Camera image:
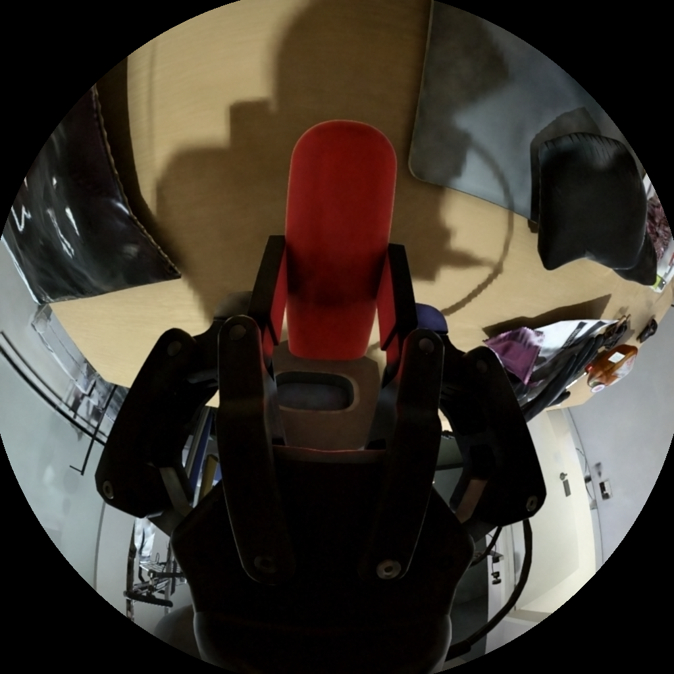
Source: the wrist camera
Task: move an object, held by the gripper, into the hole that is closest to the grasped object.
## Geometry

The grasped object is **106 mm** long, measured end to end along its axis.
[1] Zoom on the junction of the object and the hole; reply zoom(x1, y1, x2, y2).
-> zoom(120, 40, 530, 450)
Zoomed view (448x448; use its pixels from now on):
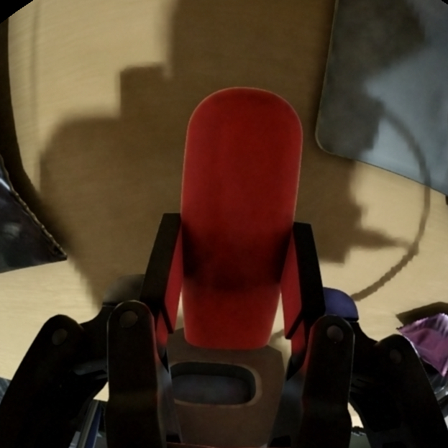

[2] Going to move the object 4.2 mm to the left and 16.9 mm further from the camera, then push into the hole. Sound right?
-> Not yet. That move goes the wrong way. Tilt the object's back end 4 deg to the right, pivoting on its leading end. Move the object 4.2 mm to the left and 16.9 mm nearer to the camera. Then guide it straight in.

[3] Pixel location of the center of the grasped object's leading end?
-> (227, 333)

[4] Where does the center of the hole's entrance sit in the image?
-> (210, 382)

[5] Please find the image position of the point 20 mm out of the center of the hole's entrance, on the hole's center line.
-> (213, 360)

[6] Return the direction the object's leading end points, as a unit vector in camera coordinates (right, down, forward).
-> [-0.08, 0.68, 0.73]

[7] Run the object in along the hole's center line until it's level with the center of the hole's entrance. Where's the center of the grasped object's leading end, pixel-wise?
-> (222, 358)
